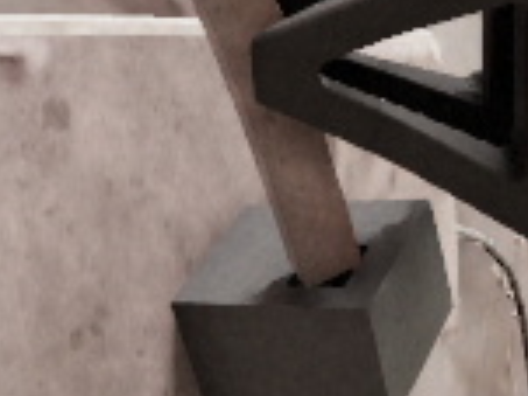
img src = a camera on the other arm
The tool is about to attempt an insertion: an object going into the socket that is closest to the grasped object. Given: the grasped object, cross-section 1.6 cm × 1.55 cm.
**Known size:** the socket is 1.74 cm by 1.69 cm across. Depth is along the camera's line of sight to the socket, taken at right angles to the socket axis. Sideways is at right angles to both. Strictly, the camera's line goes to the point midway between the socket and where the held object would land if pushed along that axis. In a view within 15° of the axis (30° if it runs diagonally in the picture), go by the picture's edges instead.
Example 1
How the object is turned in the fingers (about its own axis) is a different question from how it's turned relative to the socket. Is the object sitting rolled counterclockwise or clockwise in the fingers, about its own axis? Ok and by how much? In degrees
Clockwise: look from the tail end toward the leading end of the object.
15 degrees counterclockwise

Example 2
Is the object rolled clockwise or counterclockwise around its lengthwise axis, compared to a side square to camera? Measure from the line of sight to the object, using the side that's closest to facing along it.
counterclockwise

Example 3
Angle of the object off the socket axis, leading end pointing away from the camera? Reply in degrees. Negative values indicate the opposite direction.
1

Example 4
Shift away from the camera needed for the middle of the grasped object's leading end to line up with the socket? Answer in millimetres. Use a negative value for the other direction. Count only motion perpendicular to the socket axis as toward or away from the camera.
2.1

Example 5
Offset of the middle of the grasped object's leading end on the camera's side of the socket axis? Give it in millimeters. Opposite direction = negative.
2.1
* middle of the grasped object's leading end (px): [325, 262]
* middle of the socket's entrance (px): [327, 264]
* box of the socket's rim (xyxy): [284, 243, 370, 287]
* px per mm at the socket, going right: 4.0
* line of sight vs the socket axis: 60 degrees
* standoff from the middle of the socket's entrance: 1.9 mm
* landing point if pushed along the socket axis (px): [327, 269]
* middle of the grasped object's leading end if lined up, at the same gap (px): [325, 257]
